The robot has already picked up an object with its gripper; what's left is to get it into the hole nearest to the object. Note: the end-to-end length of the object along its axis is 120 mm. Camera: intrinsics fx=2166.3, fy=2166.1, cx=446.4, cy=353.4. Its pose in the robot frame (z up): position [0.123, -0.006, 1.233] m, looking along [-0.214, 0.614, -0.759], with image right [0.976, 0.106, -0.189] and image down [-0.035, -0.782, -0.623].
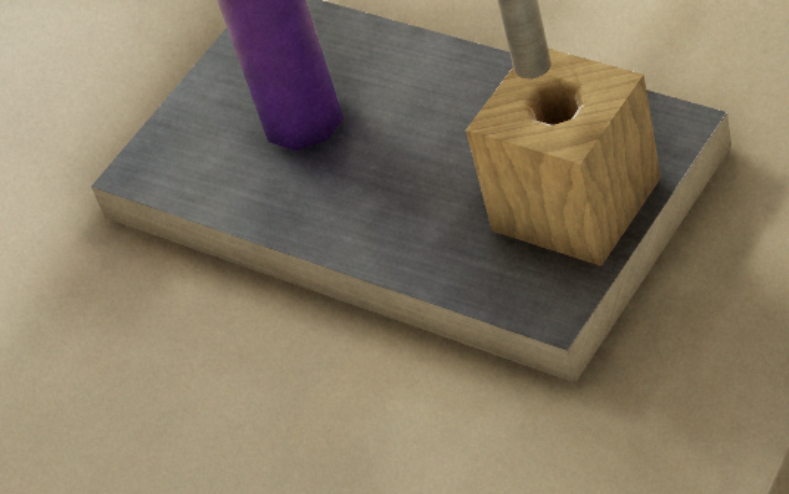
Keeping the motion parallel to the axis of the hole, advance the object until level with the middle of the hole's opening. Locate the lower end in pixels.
(540, 100)
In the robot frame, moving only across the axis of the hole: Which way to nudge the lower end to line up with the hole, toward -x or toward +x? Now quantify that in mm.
+x, 3 mm
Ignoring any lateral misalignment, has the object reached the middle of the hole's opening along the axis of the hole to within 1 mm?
no
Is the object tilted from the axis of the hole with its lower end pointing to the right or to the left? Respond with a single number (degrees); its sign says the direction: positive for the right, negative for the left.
+0.1
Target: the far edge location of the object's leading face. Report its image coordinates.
(530, 55)
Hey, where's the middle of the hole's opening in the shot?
(554, 101)
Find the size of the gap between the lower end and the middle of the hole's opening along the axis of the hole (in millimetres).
10 mm
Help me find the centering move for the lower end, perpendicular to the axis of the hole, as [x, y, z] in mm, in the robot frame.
[3.4, -0.7, 0.0]
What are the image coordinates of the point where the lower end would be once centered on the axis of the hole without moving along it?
(547, 69)
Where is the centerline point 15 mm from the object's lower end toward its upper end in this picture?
(521, 16)
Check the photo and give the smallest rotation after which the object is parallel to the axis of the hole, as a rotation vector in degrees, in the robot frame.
[2, 1, 0]
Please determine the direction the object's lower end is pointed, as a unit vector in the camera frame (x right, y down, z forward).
[0.19, 0.64, 0.74]
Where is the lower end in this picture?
(532, 67)
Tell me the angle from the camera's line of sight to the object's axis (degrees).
49.1°
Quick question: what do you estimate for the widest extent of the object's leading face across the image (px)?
38 px
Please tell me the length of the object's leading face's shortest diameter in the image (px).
25 px
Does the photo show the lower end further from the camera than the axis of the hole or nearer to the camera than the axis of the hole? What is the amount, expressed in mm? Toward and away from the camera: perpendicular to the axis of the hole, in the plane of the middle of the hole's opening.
further, 1 mm
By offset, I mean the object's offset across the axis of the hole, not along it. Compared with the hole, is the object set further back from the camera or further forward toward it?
Further back
